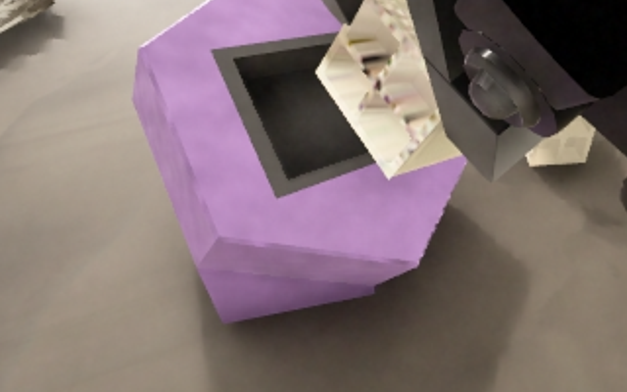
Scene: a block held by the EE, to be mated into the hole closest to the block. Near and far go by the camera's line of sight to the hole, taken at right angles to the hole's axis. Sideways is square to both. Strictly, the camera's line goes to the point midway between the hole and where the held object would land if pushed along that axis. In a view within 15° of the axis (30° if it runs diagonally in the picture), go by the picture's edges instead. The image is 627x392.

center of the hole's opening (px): (335,98)
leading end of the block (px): (411,112)
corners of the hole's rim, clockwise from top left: (232,58), (370,36), (423,133), (287,179)
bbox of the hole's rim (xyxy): [232, 36, 423, 179]
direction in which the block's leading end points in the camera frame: [-0.50, 0.64, 0.58]
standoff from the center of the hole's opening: 1.68 cm
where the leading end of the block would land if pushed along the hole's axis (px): (361,160)
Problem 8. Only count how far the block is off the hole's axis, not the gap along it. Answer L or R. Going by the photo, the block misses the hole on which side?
R
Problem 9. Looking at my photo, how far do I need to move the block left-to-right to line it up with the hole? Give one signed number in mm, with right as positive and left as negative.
-10.4 mm
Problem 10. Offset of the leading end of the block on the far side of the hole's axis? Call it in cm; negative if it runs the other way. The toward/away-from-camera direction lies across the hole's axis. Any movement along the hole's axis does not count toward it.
-0.61
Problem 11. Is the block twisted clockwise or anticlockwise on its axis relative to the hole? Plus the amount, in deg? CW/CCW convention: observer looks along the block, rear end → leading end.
0°
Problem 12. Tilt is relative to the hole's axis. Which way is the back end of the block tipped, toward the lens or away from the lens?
Away from the lens
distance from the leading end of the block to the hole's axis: 1.21 cm
